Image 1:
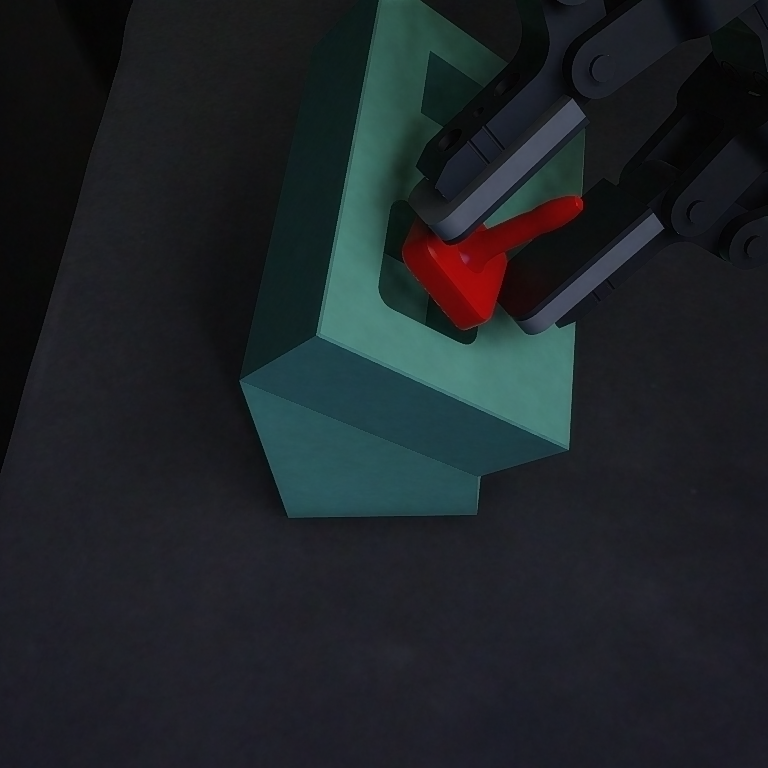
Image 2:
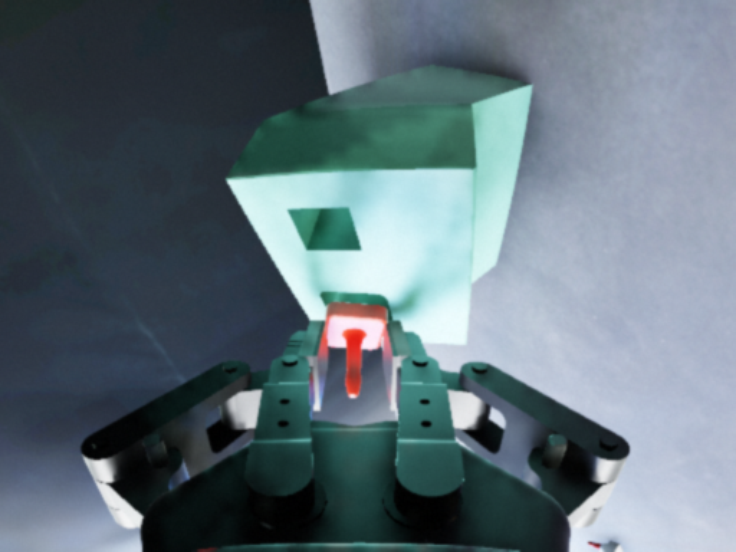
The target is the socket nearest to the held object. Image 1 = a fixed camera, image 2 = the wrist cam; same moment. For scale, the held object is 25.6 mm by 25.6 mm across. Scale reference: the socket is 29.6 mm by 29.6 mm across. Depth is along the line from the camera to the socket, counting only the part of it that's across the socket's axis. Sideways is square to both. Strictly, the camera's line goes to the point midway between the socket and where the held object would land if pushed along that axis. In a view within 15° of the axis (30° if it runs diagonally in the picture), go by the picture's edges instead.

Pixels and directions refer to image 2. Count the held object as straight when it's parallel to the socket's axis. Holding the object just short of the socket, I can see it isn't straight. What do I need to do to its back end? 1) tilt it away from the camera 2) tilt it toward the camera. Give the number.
1
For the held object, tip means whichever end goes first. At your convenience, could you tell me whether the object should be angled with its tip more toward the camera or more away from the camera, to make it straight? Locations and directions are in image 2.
Toward
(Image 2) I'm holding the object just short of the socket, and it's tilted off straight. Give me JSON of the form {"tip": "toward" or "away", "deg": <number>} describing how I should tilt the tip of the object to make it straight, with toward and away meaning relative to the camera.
{"tip": "toward", "deg": 8}
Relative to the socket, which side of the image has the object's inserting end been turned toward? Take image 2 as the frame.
Left
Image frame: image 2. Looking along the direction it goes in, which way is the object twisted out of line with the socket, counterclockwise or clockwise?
It's twisted 19° clockwise out of line.
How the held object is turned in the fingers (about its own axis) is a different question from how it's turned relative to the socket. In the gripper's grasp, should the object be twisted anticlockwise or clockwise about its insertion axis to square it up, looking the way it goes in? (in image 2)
Anticlockwise
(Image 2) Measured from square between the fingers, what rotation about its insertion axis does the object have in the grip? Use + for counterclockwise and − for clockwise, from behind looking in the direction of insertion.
-7°
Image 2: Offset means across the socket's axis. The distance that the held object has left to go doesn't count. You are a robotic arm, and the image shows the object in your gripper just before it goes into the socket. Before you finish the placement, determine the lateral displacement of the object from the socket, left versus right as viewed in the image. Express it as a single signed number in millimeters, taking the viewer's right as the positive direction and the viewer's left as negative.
-0.7 mm
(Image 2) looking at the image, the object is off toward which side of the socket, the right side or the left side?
the left side
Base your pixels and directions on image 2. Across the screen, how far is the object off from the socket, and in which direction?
0.7 mm to the left
